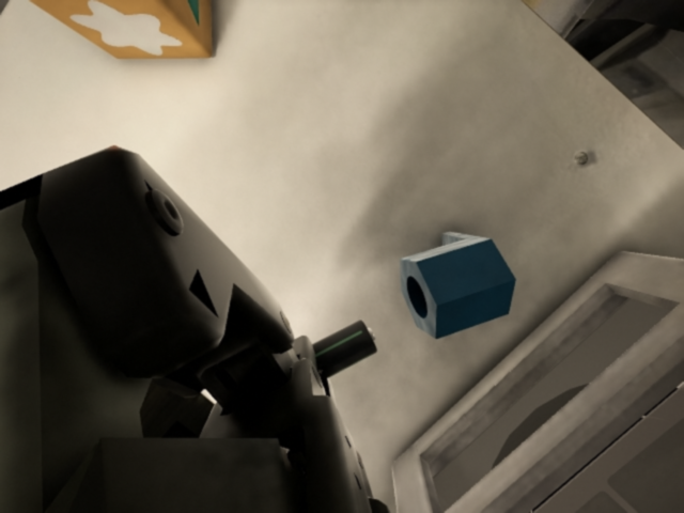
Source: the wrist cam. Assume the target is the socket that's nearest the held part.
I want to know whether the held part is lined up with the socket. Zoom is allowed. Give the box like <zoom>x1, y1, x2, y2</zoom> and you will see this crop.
<zoom>280, 240, 460, 420</zoom>
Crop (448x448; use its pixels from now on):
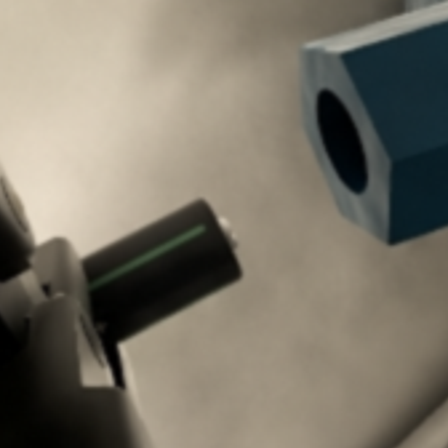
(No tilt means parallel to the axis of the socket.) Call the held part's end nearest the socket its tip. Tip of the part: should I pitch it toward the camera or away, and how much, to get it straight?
Away, 7°
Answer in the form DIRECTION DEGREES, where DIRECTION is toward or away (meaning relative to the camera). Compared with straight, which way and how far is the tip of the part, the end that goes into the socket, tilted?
toward 7
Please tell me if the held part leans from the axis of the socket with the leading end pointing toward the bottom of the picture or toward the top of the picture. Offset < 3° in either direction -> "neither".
Up
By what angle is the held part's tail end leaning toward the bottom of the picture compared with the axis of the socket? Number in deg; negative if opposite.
8
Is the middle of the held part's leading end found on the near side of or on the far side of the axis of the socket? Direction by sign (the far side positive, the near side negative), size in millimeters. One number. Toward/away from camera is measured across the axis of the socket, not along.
0
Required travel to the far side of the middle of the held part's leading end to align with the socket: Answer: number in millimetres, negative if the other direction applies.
0
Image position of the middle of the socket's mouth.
[340, 141]
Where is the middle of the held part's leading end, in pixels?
[231, 231]
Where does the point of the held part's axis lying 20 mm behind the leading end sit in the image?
[117, 289]
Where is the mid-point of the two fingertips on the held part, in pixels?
[35, 327]
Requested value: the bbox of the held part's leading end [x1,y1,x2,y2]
[211, 192, 251, 271]
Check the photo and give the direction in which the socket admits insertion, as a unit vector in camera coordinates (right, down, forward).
[0.95, -0.28, 0.16]
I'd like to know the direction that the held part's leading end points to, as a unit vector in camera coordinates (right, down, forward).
[0.90, -0.44, 0.07]
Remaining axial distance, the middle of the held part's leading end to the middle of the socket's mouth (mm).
22 mm
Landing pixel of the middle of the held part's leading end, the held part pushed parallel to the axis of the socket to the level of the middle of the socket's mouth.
[358, 188]
